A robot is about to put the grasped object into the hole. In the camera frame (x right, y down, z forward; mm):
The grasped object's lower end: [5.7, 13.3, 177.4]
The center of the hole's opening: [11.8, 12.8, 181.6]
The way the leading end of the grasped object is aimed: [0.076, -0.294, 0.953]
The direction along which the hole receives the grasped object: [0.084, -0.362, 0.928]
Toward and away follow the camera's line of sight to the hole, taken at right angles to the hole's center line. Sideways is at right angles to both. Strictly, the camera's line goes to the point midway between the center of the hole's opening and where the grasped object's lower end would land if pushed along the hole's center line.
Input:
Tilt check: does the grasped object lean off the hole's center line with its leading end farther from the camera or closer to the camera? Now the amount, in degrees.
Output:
farther, 4°

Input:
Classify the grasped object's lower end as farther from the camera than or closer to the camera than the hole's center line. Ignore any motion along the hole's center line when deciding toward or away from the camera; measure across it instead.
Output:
closer

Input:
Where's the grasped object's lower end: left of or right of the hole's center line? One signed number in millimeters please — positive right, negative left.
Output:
-5.9

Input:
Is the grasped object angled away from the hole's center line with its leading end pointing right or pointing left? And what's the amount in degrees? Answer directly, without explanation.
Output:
0°
